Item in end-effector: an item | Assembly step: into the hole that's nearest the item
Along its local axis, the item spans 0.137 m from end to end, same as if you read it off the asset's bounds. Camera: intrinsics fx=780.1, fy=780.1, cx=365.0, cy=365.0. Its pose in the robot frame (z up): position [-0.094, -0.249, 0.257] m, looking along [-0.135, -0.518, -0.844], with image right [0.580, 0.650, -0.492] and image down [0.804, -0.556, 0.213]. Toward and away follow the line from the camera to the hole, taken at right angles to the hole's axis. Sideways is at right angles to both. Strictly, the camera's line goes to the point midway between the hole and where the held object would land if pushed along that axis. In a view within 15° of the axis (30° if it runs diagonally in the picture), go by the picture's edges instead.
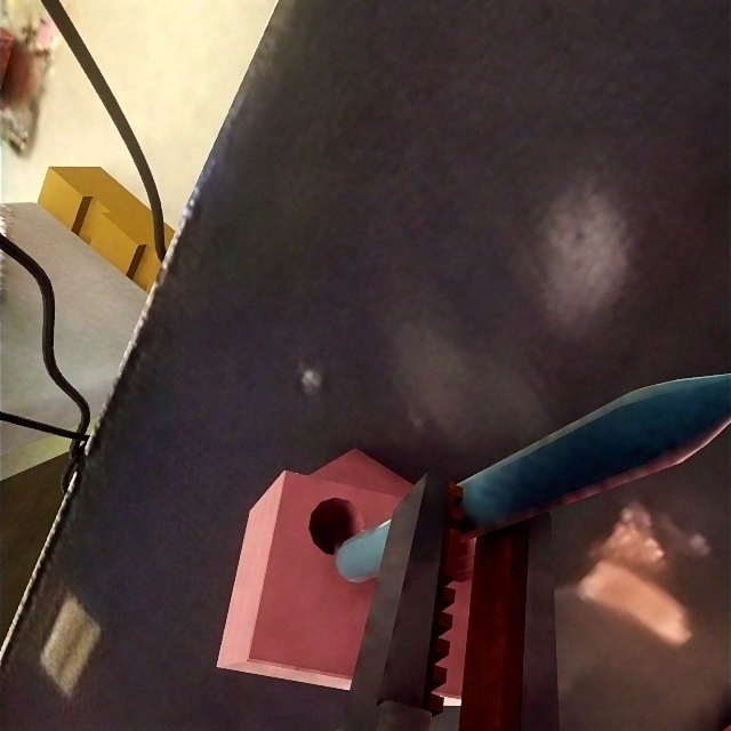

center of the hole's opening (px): (337, 526)
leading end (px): (355, 560)
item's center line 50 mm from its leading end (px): (429, 527)
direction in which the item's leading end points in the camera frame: [-0.31, 0.35, 0.88]
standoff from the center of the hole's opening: 6.8 mm
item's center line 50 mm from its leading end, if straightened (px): (428, 524)
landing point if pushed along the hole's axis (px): (347, 564)
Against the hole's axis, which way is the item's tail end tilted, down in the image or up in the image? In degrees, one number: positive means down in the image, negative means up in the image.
0.8
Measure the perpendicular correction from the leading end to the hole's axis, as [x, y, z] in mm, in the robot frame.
[-9.6, 1.9, -3.1]
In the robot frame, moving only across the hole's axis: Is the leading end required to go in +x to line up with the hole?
no
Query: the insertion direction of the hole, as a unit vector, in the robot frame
[0.00, -0.86, -0.52]
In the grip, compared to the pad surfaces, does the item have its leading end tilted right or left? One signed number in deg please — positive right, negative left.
-0.6
